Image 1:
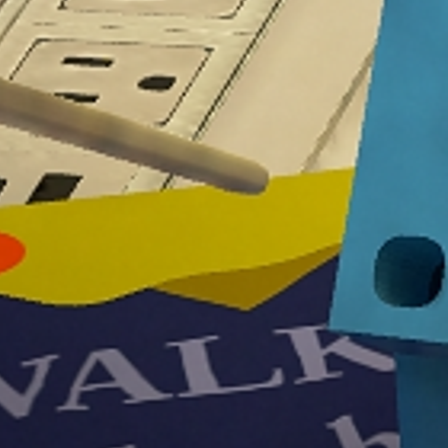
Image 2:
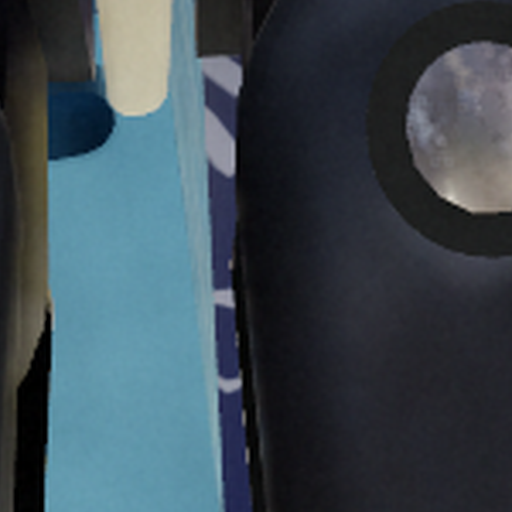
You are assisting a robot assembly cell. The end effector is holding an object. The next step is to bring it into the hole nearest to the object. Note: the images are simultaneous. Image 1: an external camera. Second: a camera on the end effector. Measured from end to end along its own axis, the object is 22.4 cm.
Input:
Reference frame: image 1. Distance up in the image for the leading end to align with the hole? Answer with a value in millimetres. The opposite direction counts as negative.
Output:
-3.5
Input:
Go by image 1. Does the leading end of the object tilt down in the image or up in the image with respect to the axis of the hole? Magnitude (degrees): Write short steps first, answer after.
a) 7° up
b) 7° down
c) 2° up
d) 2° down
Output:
Leading end at (256, 180)
30 mm back along its center line: (114, 136)
If it were straight, that would be at (117, 128)
The difference has a component of 9.0 px down in the image
At about 9.84 px/mm, that's 9.0 / 9.84 = 0.9 mm
Its rear end leans asin(0.9 / 30) = 2° that way, so its leading end points up in the image
Answer: c
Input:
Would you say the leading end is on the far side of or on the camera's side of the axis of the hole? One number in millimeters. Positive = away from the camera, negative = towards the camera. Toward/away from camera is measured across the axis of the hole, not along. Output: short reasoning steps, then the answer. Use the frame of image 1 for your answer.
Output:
Leading end at (256, 180), hole at (409, 271)
Gap along the axis ≈ 26.1 mm
Pushed straight in, it lands at (369, 222)
Its miss has a component of 54.5 px away from the camera
Scale that way ≈ 8.03 px/mm
Offset = 54.5 / 8.03 = 6.8 mm
Answer: 6.8
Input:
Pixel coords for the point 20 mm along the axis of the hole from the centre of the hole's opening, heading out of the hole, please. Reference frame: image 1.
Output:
(323, 240)
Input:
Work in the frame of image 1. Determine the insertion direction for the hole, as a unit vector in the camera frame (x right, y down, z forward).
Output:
[0.44, 0.21, 0.87]
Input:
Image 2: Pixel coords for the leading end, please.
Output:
(137, 94)
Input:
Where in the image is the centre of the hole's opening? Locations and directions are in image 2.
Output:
(61, 109)
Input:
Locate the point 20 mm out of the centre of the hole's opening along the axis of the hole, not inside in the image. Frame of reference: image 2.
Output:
(52, 57)
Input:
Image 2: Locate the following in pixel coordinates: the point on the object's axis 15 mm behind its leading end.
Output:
(135, 44)
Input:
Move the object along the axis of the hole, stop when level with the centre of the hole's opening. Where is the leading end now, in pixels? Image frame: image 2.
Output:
(141, 159)
